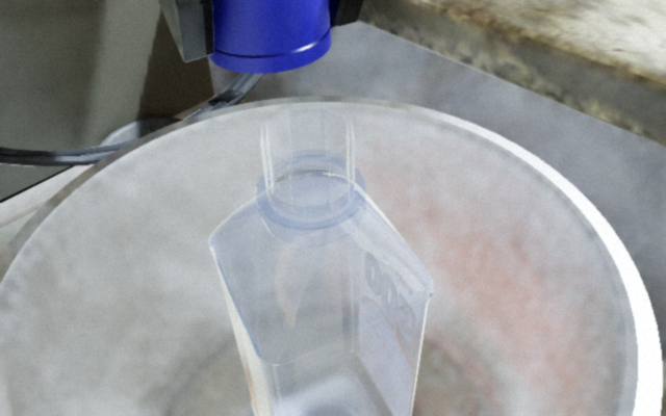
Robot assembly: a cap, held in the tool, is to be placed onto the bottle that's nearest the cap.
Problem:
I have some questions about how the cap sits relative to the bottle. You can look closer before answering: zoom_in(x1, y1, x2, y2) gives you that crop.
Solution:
zoom_in(80, 0, 370, 290)
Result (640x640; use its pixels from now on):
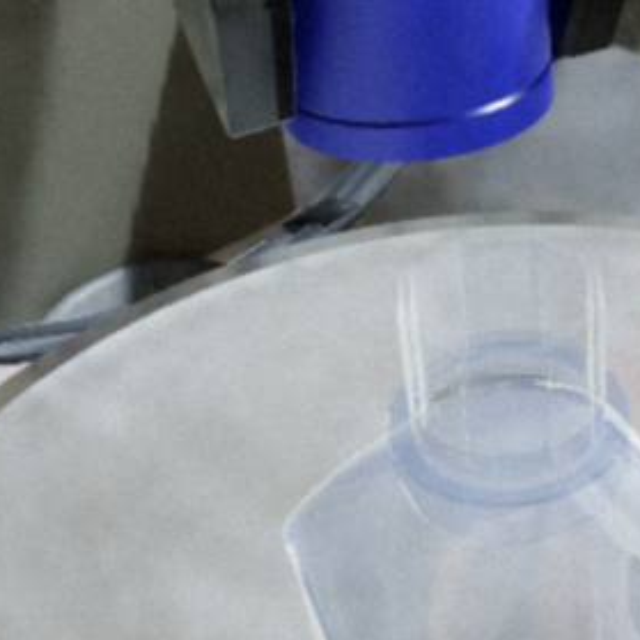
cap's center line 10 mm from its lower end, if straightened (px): [409, 16]

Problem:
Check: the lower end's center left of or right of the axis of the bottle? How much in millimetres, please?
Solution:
left, 7 mm
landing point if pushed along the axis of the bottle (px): [434, 235]
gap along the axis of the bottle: 18 mm
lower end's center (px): [419, 100]

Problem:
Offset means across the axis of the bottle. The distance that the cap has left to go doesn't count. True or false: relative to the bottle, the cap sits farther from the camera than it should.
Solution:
True

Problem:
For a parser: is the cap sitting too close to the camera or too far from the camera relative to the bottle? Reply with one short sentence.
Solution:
It is too far from the camera.

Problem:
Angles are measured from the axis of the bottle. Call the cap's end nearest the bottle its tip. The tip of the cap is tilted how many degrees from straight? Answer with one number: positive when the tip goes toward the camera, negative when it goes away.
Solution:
+3.1°
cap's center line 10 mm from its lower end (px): [407, 15]
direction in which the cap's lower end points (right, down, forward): [0.06, 0.76, 0.64]
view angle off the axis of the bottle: 55.0°
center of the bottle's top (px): [500, 290]

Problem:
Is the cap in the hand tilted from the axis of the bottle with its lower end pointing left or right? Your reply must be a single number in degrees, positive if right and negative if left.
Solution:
+1.2

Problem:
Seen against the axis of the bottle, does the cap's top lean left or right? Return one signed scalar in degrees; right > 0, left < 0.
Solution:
-1.2
